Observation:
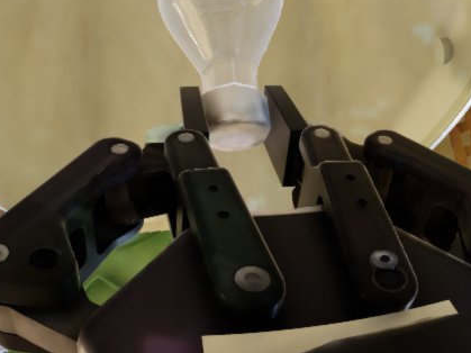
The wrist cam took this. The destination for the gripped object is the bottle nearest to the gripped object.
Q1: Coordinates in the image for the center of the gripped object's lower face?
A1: (230, 103)
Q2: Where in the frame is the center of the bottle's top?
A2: (231, 97)
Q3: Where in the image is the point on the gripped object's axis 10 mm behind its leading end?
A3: (233, 127)
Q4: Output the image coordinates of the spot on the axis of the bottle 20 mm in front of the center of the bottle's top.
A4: (234, 142)
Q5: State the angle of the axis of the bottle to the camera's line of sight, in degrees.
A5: 60
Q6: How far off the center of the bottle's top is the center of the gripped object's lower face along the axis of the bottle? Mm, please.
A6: 8.4 mm
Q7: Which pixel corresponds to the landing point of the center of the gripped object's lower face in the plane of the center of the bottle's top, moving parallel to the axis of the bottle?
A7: (229, 84)
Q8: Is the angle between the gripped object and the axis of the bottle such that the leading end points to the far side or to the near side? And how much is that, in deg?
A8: 1 degree to the near side
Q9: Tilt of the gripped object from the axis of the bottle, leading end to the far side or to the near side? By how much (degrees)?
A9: 1 degree to the near side
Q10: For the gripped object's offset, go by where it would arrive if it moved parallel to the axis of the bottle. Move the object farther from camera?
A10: Yes
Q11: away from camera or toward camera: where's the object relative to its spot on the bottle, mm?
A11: toward camera, 10.1 mm
